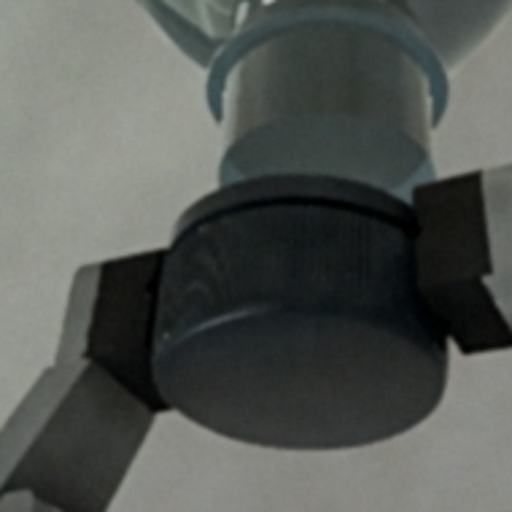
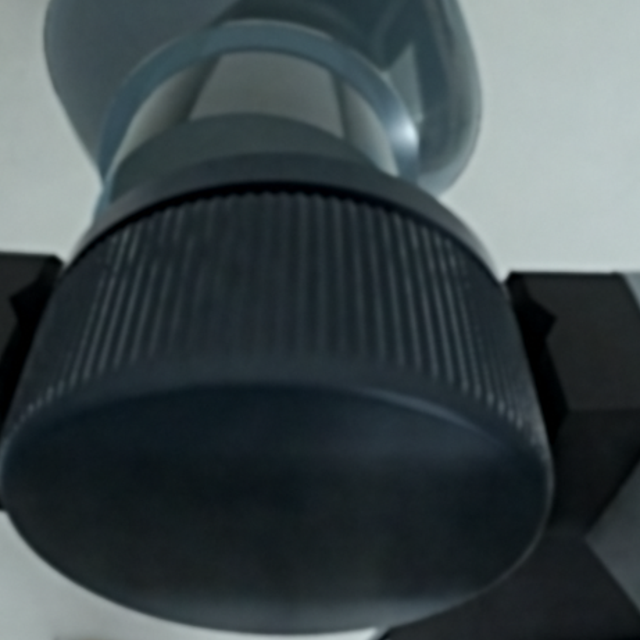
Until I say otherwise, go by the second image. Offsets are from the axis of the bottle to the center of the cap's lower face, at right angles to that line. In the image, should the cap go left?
Yes
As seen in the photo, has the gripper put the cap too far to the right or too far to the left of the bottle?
It has put it too far to the right.
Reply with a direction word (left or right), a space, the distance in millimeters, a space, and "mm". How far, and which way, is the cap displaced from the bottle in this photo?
right 3 mm
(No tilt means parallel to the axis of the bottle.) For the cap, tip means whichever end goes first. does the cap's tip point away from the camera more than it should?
no
